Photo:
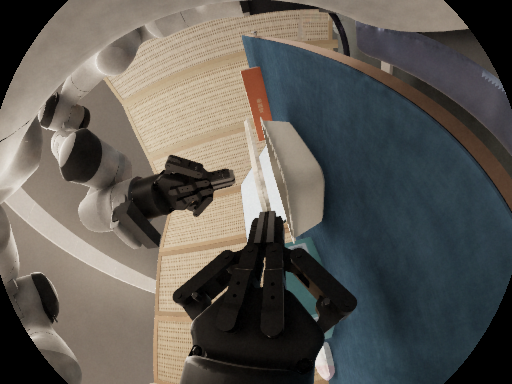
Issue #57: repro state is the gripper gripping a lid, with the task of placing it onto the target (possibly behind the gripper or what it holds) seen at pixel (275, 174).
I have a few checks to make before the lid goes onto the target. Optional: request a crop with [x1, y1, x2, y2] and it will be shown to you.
[130, 50, 420, 340]
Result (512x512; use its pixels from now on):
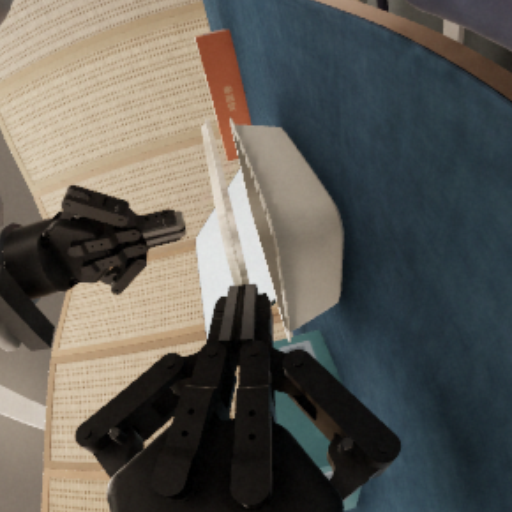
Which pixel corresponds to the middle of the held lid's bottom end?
[234, 222]
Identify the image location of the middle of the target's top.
[257, 219]
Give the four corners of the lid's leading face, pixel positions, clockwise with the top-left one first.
[206, 108], [238, 232], [267, 367], [233, 218]
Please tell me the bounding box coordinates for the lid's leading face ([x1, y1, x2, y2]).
[206, 108, 267, 367]
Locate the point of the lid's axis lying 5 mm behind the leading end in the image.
[228, 224]
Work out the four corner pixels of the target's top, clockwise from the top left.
[226, 109], [274, 231], [291, 355], [250, 214]
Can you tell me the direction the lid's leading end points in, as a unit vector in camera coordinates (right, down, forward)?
[0.97, -0.23, -0.05]
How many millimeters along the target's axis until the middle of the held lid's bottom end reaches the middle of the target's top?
19 mm
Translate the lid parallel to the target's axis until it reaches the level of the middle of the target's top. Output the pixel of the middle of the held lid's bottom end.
[257, 216]
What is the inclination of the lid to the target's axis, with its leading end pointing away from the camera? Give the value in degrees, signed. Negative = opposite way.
+1.2
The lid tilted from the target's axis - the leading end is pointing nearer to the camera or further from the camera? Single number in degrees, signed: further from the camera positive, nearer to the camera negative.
+1.2
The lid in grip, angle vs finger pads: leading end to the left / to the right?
right
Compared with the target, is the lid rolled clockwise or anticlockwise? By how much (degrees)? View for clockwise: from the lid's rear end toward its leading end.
anticlockwise, 0.9°
